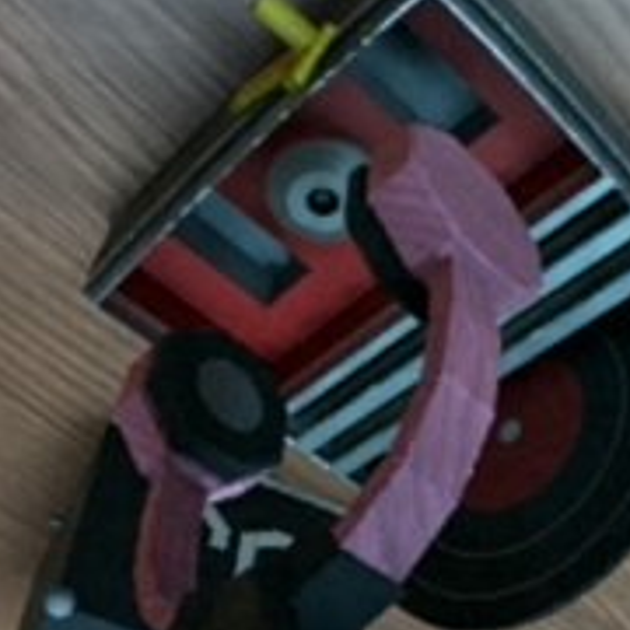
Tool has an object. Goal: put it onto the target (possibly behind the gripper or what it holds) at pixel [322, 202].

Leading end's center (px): (319, 278)
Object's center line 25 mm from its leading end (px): (311, 339)
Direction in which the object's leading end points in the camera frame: [0.08, -0.73, 0.68]
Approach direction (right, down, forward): [0.07, -0.73, 0.69]
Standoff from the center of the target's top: 46.3 mm
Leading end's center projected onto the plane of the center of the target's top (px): (331, 191)
